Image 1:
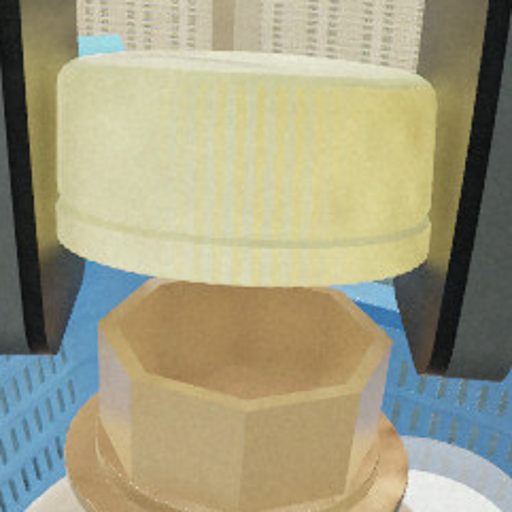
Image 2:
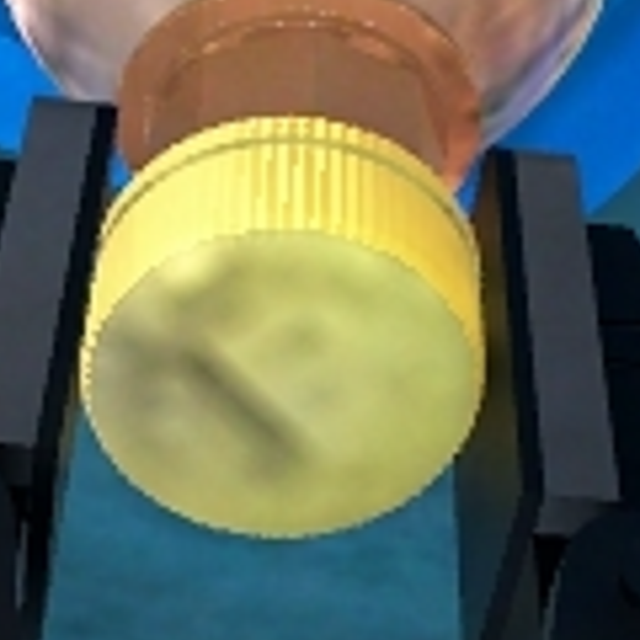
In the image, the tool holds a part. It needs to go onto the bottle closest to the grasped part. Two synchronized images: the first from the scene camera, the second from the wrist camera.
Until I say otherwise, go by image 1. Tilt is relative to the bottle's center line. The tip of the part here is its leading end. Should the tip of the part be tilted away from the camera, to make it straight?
Yes
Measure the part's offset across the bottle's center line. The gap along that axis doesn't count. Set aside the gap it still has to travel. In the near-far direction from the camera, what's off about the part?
It's too far from the camera.
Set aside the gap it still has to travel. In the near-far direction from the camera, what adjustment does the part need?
Move it nearer the camera.
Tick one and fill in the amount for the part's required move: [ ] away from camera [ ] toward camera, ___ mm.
Toward camera, 1.8 mm
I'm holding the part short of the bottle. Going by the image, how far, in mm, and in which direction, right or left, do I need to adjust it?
0.8 mm, right
